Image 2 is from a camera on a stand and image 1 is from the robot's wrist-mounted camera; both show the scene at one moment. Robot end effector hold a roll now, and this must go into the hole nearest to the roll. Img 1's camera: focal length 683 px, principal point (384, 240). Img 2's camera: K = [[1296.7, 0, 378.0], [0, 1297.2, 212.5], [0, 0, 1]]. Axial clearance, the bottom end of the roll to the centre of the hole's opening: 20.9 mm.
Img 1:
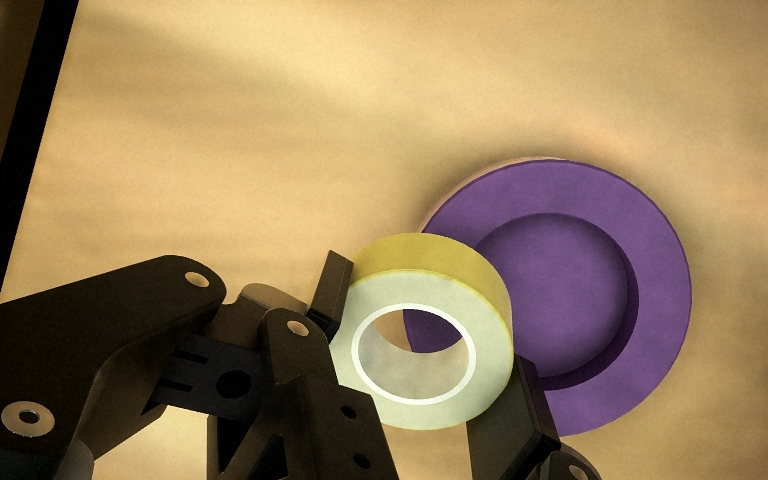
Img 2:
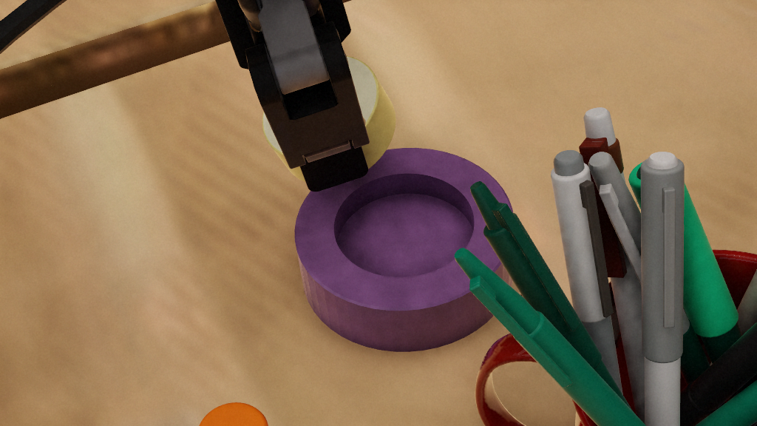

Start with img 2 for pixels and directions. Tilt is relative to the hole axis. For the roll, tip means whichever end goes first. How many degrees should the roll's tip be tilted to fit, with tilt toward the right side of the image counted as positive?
-17°
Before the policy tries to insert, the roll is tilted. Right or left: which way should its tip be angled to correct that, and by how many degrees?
Left, 17 degrees
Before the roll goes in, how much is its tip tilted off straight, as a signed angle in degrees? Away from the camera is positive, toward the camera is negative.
+8°
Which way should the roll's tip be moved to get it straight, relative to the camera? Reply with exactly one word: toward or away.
toward
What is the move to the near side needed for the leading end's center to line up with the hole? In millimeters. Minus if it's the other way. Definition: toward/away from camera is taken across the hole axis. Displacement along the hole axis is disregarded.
29
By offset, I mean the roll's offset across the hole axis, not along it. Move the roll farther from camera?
No
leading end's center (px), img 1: (420, 311)
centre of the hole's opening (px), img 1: (545, 303)
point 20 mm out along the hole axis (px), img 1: (559, 323)
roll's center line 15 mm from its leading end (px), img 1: (414, 347)
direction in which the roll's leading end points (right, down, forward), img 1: [0.14, -0.46, 0.88]
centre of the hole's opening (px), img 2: (403, 223)
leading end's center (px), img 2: (338, 133)
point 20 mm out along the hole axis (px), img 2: (400, 184)
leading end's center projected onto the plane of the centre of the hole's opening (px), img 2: (344, 174)
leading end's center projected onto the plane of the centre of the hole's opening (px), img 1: (420, 292)
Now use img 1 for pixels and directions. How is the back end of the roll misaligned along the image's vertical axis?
Tilted down
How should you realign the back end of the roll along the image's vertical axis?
Tilt it up
